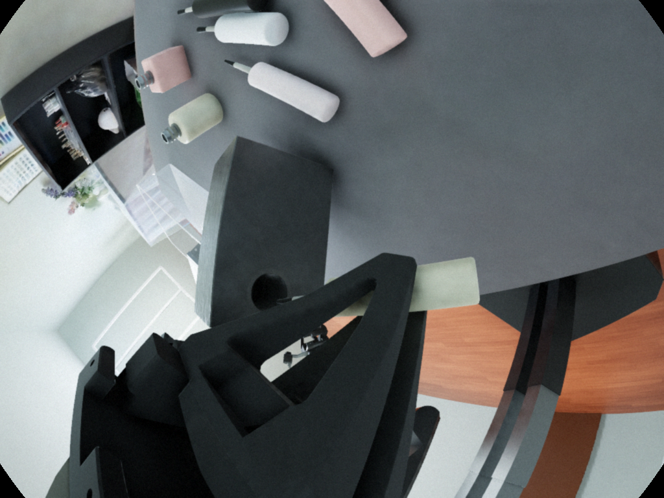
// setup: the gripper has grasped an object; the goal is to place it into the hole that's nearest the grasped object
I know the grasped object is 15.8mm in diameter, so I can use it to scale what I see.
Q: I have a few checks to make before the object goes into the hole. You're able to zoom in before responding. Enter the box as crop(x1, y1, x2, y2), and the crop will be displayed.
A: crop(180, 190, 410, 420)
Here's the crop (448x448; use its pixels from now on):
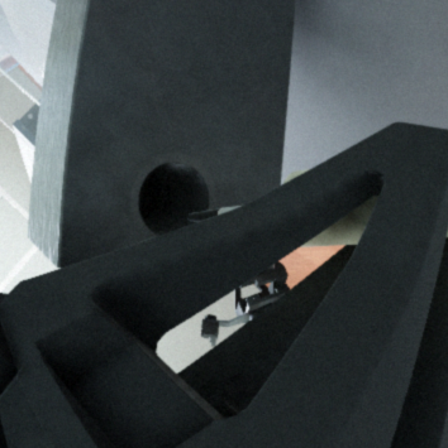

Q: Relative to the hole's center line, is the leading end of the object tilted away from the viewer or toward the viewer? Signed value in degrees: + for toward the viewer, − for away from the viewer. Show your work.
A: If it were straight, the object would be seen about 27° from end-on
It's seen about 47° from end-on
Its tail end leans 47 - 27 = 20° away from the viewer, so its leading end points toward the viewer
Answer: 20

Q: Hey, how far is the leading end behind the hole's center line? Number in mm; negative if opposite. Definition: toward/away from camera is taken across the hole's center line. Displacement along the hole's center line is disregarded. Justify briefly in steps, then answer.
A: Leading end at (189, 217), hole at (175, 200)
Gap along the axis ≈ 17.5 mm
Pushed straight in, it lands at (161, 210)
Its miss has a component of 11.6 px toward the viewer
Scale that way ≈ 3.37 px/mm
Offset = 11.6 / 3.37 = 3.4 mm
Answer: -3.4

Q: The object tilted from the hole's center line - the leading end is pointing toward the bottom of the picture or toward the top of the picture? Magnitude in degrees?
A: 12° down

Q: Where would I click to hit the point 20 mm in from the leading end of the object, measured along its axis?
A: (257, 212)

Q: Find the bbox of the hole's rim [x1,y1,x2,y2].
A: [138, 161, 209, 239]

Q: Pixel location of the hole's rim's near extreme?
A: (139, 192)

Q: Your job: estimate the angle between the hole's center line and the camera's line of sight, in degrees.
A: 25

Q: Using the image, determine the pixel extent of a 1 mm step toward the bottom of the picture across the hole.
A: 3.7

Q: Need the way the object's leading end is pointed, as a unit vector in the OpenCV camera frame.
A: [-0.85, 0.17, 0.50]

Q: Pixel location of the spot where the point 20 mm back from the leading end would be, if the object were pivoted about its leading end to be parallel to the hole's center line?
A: (232, 227)
